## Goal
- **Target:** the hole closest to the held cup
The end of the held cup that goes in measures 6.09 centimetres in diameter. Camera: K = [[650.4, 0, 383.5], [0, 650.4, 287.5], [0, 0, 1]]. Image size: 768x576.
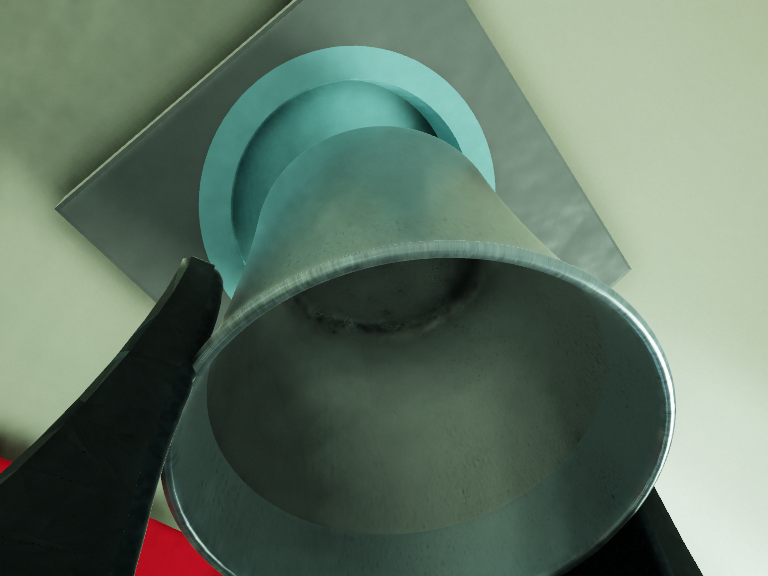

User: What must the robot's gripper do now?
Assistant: Swing the held cup's back end 12° to the right and 14° toward the top of the picture, pivoting on its leading end. Shift the held cup 2.0 mm to the left and 5.4 mm toward the top of the picture. Then push it straight in.
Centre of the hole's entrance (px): (357, 208)
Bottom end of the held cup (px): (378, 237)
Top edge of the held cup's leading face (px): (380, 126)
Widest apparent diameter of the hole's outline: 249 px
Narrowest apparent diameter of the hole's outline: 236 px
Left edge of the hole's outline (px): (230, 216)
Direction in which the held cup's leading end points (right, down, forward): [-0.10, -0.52, 0.85]
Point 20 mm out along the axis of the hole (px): (380, 223)
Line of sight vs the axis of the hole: 19°
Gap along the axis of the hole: 11.8 mm
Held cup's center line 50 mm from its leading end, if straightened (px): (460, 295)
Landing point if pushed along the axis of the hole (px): (365, 228)
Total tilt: 19°
